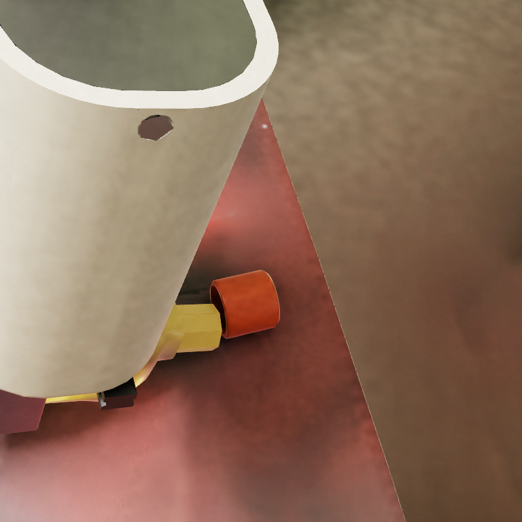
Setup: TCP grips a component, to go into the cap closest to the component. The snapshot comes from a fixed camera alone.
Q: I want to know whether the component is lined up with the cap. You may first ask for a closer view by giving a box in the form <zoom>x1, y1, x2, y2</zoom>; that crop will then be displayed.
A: <zoom>100, 250, 260, 410</zoom>
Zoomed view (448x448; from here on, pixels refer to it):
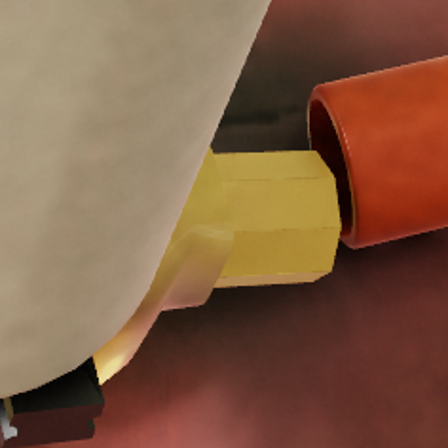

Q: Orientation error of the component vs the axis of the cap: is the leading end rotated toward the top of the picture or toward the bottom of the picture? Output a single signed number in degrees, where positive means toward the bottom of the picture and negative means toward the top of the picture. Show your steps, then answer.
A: Leading end at [314, 216]
10 mm back along its center line: [236, 219]
If it were straight, that would be at [234, 235]
The difference has a component of 14.7 px toward the top of the picture
At about 8.45 px/mm, that's 14.7 / 8.45 = 1.7 mm
Its back end leans asin(1.7 / 10) = 10° that way, so its leading end points toward the bottom of the picture
Final answer: +10

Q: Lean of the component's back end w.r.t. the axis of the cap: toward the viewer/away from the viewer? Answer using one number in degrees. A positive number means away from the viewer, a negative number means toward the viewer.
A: -12

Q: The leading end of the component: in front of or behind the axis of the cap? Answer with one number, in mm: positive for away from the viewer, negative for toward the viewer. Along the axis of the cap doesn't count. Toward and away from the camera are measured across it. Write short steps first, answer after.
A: Leading end at [314, 216], cap at [330, 168]
Gap along the axis ≈ 4.1 mm
Pushed straight in, it lands at [346, 208]
Its miss has a component of 6.0 px toward the viewer
Scale that way ≈ 1.79 px/mm
Offset = 6.0 / 1.79 = 3.4 mm
Final answer: -3.4

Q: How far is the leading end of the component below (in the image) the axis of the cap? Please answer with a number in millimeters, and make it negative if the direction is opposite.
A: +5.1

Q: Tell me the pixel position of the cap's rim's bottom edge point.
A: [346, 238]

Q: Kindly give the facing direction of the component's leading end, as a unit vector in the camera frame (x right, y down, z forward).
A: [0.89, -0.01, 0.45]
